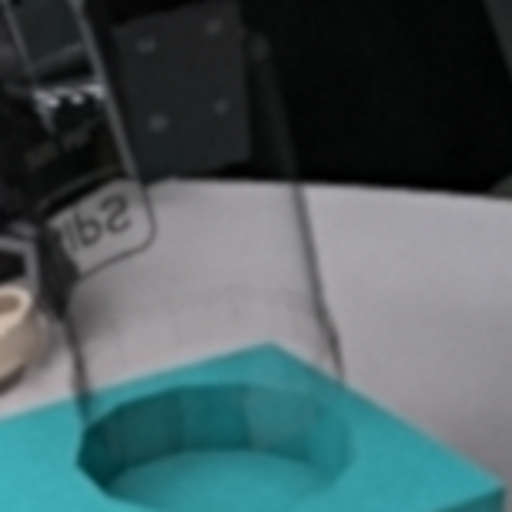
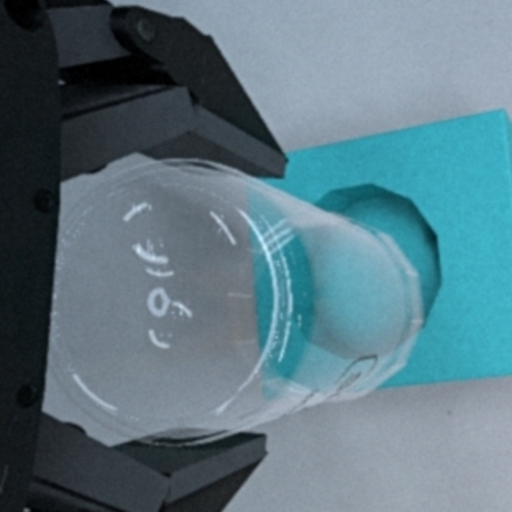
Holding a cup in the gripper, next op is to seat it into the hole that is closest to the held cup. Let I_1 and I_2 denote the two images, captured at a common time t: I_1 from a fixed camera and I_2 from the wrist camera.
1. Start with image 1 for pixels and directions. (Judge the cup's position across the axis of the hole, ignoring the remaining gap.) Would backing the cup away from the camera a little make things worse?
Yes

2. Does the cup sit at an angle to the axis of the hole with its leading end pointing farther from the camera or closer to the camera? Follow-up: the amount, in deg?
Farther, 3°

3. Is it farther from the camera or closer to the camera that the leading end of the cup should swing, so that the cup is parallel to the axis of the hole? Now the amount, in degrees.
Closer, 3°

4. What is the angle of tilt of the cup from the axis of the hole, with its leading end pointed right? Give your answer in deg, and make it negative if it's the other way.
7

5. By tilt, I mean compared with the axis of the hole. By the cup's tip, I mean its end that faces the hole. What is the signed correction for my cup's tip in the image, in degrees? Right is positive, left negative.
-7°
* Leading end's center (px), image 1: [212, 394]
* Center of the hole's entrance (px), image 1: [215, 442]
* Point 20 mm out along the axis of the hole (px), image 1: [210, 373]
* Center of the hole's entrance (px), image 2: [358, 271]
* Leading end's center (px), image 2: [335, 308]
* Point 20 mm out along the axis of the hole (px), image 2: [332, 266]
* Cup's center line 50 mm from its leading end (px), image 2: [271, 305]
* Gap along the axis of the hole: 6 mm
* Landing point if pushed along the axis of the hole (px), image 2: [343, 308]
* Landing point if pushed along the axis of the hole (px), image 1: [214, 413]
